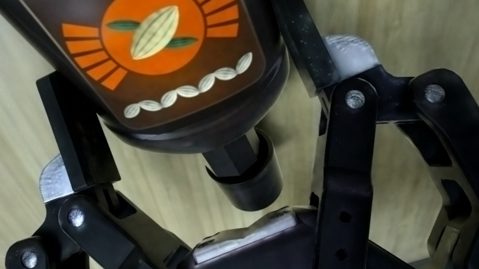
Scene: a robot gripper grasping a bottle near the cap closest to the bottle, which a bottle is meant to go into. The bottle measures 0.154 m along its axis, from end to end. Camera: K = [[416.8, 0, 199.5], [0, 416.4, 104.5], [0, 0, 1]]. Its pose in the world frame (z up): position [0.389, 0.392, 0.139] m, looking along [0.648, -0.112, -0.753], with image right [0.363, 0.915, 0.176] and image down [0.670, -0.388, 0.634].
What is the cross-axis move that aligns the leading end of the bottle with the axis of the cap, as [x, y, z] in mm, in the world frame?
[0.0, 2.0, -0.6]

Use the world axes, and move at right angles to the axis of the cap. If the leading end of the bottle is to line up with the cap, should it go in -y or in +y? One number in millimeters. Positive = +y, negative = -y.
2.0

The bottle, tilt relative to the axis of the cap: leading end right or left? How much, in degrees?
Right, 1°

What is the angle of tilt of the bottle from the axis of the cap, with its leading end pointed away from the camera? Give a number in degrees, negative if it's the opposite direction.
2

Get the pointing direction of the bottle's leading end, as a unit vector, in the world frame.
[1.00, 0.02, -0.05]

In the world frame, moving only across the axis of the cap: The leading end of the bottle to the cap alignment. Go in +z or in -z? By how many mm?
-z, 0.6 mm
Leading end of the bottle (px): (231, 152)
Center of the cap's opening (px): (237, 153)
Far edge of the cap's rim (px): (227, 133)
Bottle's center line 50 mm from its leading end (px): (186, 73)
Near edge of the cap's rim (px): (249, 176)
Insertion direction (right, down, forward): [0.36, 0.67, 0.65]
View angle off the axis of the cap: 41°
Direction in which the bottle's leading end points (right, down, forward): [0.37, 0.63, 0.68]
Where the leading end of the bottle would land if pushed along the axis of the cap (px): (234, 156)
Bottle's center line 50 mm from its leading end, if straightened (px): (187, 68)
